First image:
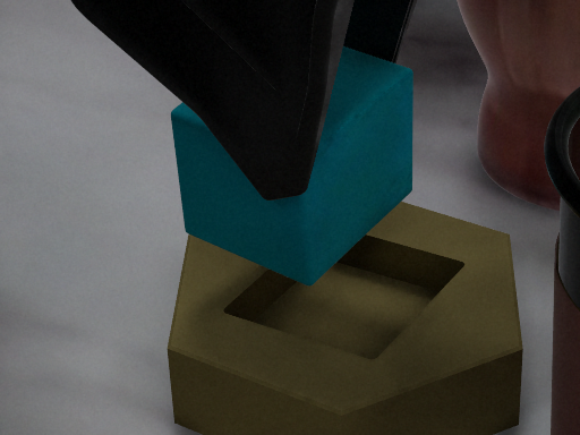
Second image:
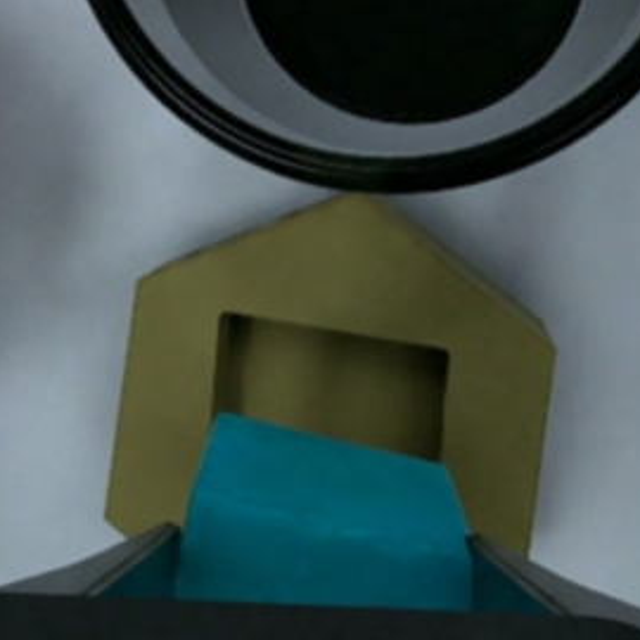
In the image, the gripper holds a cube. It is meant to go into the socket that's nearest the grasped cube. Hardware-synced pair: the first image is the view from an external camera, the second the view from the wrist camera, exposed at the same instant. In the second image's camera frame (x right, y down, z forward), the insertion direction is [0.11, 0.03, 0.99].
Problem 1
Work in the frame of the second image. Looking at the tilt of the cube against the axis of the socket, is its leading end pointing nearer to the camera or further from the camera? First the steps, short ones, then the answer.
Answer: Leading end at (312, 543)
20 mm back along its center line: (314, 599)
If it were straight, that would be at (296, 601)
The difference has a component of 7.9 px nearer to the camera
At about 6.12 px/mm, that's 7.9 / 6.12 = 1.3 mm
Its back end leans asin(1.3 / 20) = 4° that way, so its leading end points further from the camera
Answer: further

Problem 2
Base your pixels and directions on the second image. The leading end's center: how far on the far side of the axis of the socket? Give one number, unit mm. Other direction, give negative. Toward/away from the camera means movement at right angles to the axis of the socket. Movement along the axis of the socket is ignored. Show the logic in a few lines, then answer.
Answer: The second image: leading end at (312, 543), socket at (324, 437)
The first image: leading end at (299, 213), socket at (345, 286)
Let g be the gap along the axis, d the offset away from the second image's camera, and s the offset to the right in the second image
s ≈ 3.9 mm
In the second image it looks 18.0 mm out along the axis: 0.35 g + 0.94 d - 0.02 s = 18.0
In the first image it looks 19.1 mm out along the axis: 0.81 g + 0.38 d - 0.44 s = 19.1
Solving: g = 20.2 mm, d = 11.7 mm
Answer: +11.7

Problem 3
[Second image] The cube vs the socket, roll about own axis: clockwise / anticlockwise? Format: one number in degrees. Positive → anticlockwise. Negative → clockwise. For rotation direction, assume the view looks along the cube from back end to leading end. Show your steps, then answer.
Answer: Across its leading end, its midline runs from (191, 514) to (432, 572)
Matched to the socket, that would run from (189, 528) to (434, 559)
So it's rolled about 6° clockwise
Answer: -6

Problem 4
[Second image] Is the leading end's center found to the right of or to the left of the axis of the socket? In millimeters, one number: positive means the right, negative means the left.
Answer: +3.9

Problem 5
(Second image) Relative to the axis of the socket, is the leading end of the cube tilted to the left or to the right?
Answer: left

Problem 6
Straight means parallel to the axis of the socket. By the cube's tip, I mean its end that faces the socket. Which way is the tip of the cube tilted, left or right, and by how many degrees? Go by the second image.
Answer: Left, 8 degrees
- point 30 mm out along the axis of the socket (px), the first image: (343, 189)
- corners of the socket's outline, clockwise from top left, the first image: (221, 311), (324, 218), (466, 263), (370, 365)
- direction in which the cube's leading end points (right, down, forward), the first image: [0.08, 0.75, 0.66]
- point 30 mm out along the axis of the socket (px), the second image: (303, 498)
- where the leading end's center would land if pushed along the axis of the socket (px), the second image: (325, 497)
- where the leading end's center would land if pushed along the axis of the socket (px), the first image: (302, 277)

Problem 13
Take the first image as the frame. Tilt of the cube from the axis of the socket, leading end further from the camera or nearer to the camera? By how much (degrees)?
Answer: 8 degrees further

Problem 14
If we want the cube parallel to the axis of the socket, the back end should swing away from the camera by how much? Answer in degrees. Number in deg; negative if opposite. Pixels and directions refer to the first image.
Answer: +8

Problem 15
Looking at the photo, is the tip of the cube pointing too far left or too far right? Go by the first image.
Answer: It's pointing too far right.

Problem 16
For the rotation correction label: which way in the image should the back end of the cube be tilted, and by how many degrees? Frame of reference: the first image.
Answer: Right, 3°
